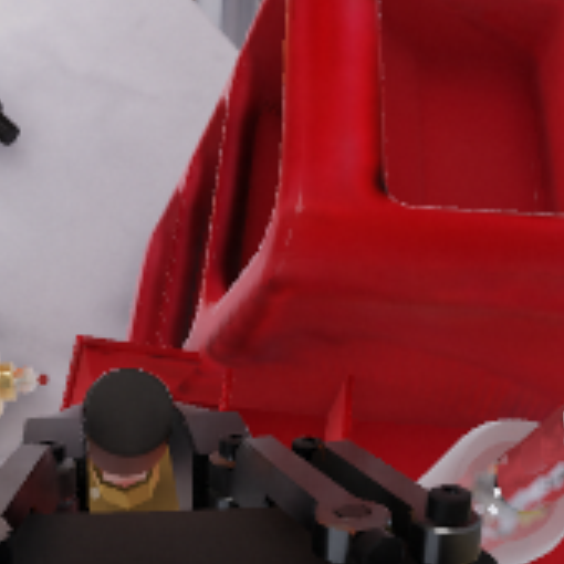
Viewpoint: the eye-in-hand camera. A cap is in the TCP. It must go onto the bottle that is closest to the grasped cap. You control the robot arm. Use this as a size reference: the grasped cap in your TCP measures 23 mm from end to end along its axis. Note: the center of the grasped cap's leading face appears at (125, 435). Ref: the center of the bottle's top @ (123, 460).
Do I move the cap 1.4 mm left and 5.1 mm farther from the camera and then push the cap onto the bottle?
Not yet. That move goes the wrong way. Swing the cap's top 4° left and 3° farther from the camera, pivoting on its leading end. Move the cap 1.4 mm left and 5.1 mm closer to the camera. Then push it straight on.
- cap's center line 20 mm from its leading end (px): (128, 414)
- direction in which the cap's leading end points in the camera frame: [0.02, 0.48, 0.88]
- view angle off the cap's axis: 15°
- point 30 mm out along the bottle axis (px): (117, 426)
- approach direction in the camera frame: [0.09, 0.50, 0.86]
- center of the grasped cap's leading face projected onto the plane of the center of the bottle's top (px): (126, 440)
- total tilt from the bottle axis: 5°
